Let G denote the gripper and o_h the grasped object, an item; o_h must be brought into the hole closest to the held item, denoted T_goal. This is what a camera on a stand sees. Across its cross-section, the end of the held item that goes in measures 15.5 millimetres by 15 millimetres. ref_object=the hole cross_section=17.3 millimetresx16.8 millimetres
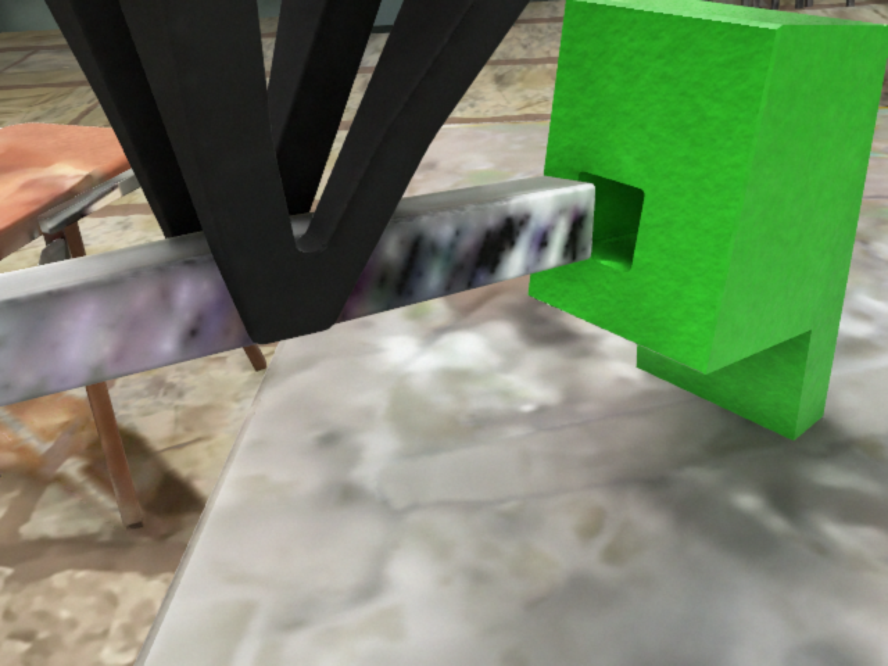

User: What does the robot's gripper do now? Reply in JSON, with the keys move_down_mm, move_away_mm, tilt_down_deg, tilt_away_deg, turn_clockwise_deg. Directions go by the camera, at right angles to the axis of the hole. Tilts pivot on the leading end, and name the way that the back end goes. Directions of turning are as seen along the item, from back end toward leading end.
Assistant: {"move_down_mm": 2.6, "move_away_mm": -5.2, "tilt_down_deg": -1, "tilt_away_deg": 0, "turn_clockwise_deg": 7}

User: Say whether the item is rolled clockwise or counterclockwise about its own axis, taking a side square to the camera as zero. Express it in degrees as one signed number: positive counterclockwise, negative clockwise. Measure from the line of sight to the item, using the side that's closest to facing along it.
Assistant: -18.1

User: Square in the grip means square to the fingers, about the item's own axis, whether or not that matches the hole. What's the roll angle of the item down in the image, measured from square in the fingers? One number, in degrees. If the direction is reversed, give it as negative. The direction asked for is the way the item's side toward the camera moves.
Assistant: -8.2

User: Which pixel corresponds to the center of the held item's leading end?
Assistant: (568, 216)

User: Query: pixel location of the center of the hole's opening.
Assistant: (604, 221)

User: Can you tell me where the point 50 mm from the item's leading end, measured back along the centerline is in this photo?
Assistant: (372, 258)

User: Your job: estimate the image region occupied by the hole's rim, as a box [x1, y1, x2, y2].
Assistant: [567, 169, 645, 274]

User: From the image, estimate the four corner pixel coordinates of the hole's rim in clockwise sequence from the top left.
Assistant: (579, 169), (645, 190), (630, 274), (567, 250)

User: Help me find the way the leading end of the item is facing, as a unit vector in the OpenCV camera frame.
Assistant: [0.74, -0.22, 0.63]

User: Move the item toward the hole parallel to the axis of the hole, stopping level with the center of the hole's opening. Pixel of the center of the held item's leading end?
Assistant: (583, 213)

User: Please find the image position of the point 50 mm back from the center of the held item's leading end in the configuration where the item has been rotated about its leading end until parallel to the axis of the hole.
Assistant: (372, 254)

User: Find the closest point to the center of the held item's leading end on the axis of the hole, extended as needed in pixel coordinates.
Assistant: (589, 224)

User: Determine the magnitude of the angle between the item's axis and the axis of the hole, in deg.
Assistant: 0.8 deg
